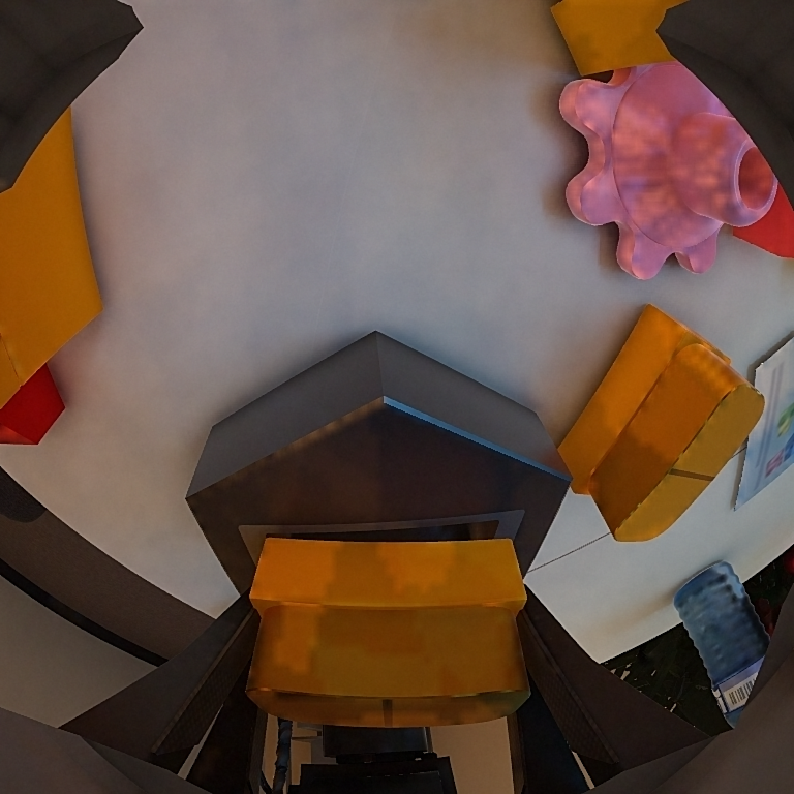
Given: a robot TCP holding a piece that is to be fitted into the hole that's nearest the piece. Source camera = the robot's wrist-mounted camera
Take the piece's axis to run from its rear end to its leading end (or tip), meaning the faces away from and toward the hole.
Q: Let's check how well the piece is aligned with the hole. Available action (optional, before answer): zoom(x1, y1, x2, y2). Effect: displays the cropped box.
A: zoom(190, 374, 610, 794)
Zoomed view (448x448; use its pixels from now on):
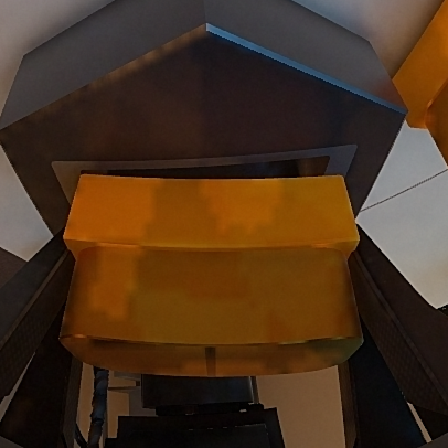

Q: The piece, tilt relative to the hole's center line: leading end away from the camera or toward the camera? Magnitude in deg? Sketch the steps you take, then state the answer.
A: If it were straight, the piece would be seen about 61° from end-on
It's seen about 56° from end-on
Its rear end leans 61 - 56 = 5° toward the camera, so its leading end points away from the camera
Answer: 5° away

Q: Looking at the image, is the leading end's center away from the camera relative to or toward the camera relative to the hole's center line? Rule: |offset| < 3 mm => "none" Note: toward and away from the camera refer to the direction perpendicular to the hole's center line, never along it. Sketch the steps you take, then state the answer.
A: Leading end at (211, 215), hole at (207, 199)
Gap along the axis ≈ 7.3 mm
Pushed straight in, it lands at (209, 191)
Its miss has a component of 7.5 px toward the camera
Scale that way ≈ 1.9 px/mm
Offset = 7.5 / 1.9 = 3.9 mm
Answer: toward

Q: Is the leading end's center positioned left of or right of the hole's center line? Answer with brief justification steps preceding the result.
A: Leading end at (211, 215), hole at (207, 199)
Gap along the axis ≈ 7.3 mm
Pushed straight in, it lands at (209, 191)
Its miss has a component of 3.1 px right
Scale that way ≈ 3.73 px/mm
Offset = 3.1 / 3.73 = 0.8 mm
Answer: right

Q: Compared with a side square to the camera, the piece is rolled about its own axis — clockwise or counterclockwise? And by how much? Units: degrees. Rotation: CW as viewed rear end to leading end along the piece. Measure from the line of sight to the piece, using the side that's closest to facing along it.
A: 1° counterclockwise

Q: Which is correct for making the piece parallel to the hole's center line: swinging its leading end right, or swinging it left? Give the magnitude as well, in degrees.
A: 5° left

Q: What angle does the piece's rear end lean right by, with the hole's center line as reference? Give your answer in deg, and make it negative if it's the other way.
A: -5
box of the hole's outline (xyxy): [79, 154, 331, 228]
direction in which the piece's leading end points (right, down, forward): [-0.01, -0.50, 0.87]
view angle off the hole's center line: 59°
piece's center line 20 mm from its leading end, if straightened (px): (219, 287)
